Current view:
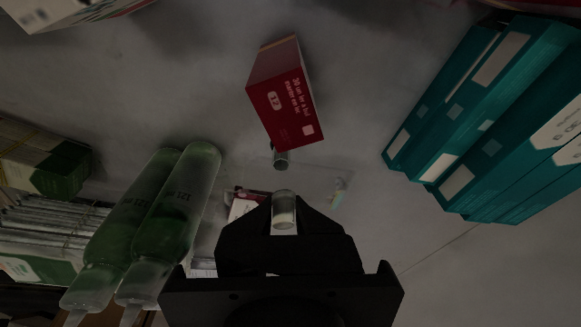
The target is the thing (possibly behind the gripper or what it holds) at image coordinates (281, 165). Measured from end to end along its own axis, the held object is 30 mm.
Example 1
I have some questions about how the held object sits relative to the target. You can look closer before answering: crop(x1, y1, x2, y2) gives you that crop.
crop(240, 120, 360, 240)
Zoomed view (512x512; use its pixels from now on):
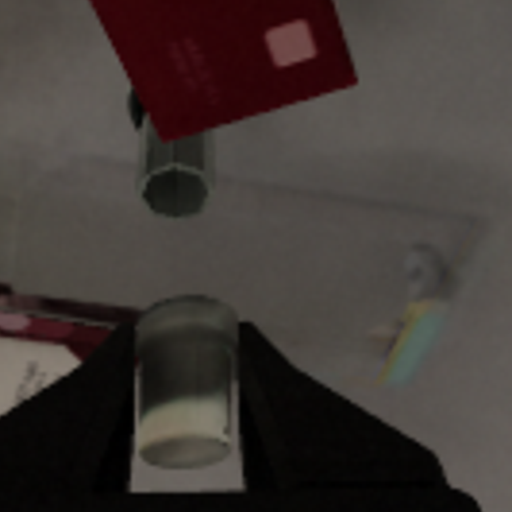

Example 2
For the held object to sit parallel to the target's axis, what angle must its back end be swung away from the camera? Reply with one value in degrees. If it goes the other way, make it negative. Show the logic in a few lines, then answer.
If it were straight, the held object would be seen about 50° from end-on
It's seen about 61° from end-on
Its back end leans 61 - 50 = 11° further from the camera, so its leading end points nearer to the camera
So: -11

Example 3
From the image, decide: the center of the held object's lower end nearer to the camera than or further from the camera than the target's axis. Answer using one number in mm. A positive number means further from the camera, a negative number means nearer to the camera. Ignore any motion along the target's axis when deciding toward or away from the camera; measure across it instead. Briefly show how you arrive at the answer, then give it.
Leading end at [187, 318], target at [175, 193]
Gap along the axis ≈ 20.2 mm
Pushed straight on, it lands at [187, 251]
Its miss has a component of 57.2 px further from the camera
Scale that way ≈ 3.24 px/mm
Offset = 57.2 / 3.24 = 17.7 mm
So: +17.7

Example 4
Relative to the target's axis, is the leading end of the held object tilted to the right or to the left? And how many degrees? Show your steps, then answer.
Leading end at [187, 318]
20 mm back along its center line: [186, 407]
If it were straight, that would be at [187, 397]
The difference has a component of 0.9 px to the left
At about 5.03 px/mm, that's 0.9 / 5.03 = 0.2 mm
Its back end leans asin(0.2 / 20) = 1° that way, so its leading end points to the right
So: right, 1°

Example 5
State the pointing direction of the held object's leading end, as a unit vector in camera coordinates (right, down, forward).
[-0.01, -0.79, 0.61]

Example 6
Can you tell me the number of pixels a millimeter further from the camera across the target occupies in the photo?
3.4
